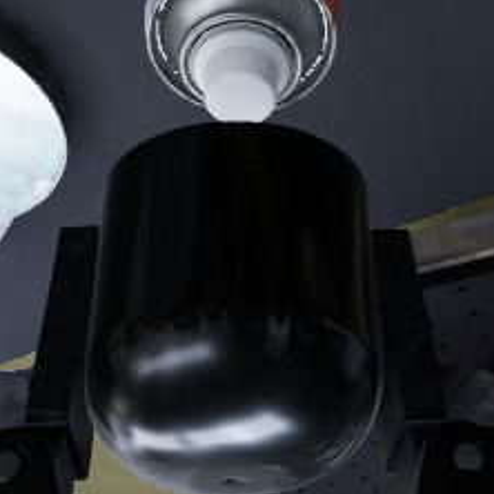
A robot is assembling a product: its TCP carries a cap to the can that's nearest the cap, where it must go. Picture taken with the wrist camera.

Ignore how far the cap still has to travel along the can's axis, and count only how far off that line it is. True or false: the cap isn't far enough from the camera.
True
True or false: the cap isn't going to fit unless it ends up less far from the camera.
False
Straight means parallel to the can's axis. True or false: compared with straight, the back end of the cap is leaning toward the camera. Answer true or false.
false
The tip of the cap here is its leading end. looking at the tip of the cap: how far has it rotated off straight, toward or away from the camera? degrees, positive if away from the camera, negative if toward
-8°
